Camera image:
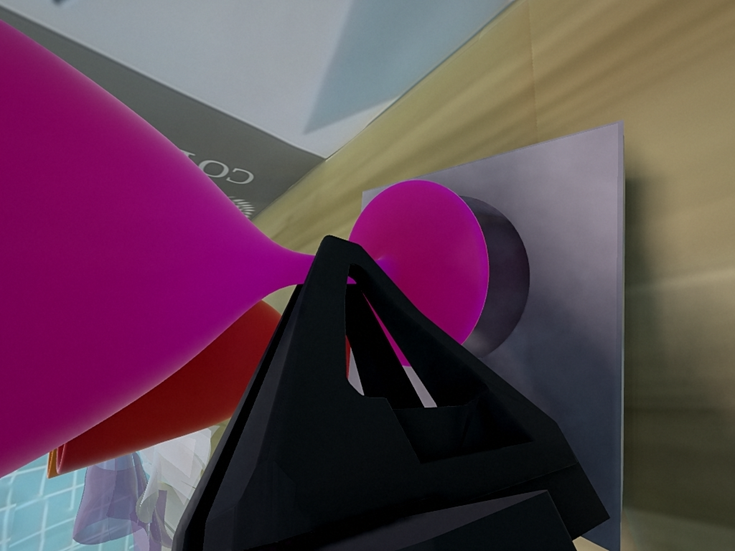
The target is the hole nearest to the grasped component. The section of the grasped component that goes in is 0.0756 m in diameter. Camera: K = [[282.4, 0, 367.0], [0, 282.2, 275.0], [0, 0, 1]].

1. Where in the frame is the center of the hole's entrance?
[435, 278]
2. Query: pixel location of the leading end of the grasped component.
[401, 273]
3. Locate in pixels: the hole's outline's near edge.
[528, 296]
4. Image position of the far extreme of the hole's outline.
[374, 267]
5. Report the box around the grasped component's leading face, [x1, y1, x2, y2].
[346, 180, 490, 366]
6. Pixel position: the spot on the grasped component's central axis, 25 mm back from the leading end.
[354, 271]
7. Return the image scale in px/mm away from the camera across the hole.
1.9
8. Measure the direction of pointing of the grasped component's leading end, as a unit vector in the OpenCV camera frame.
[0.75, 0.02, 0.67]
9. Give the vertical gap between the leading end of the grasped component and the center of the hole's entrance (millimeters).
23.1
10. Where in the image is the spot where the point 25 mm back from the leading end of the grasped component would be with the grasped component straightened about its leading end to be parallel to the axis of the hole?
[359, 265]
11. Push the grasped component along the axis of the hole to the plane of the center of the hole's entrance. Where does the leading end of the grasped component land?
[429, 278]
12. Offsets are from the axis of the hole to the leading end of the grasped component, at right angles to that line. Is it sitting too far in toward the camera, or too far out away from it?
Too far out away from it
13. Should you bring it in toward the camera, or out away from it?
In toward the camera
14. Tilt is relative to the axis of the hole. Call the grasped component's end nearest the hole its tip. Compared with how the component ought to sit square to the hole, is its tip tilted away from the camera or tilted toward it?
Toward it
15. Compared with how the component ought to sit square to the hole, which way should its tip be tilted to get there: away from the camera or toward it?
Away from the camera
